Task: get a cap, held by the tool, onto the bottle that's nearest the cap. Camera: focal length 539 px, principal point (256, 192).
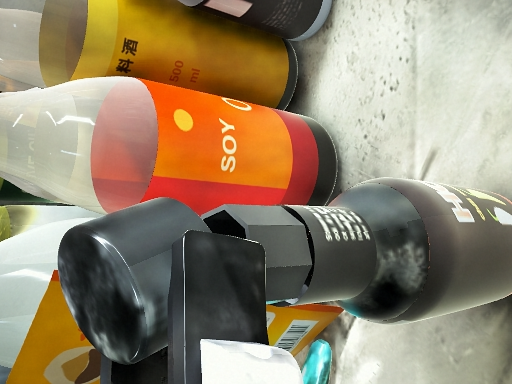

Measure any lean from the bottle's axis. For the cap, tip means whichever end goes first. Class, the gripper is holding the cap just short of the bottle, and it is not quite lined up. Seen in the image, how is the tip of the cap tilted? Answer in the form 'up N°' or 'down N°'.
up 18°

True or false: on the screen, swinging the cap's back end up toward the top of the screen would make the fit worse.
False

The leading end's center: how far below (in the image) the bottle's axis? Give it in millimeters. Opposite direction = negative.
0.2

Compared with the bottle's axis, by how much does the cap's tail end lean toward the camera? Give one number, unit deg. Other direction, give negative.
4

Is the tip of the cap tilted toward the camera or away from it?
away

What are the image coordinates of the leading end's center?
(180, 260)

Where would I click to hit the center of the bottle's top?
(219, 257)

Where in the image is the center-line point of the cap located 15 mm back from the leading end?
(131, 282)

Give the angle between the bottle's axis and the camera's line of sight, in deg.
53

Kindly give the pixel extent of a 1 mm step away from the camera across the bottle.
2.3

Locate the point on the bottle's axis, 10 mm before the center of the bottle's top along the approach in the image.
(188, 258)

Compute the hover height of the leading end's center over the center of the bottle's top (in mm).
12.2

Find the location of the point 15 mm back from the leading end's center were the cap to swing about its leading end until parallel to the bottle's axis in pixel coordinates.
(126, 262)

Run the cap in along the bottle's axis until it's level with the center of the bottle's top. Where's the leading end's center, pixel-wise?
(219, 258)
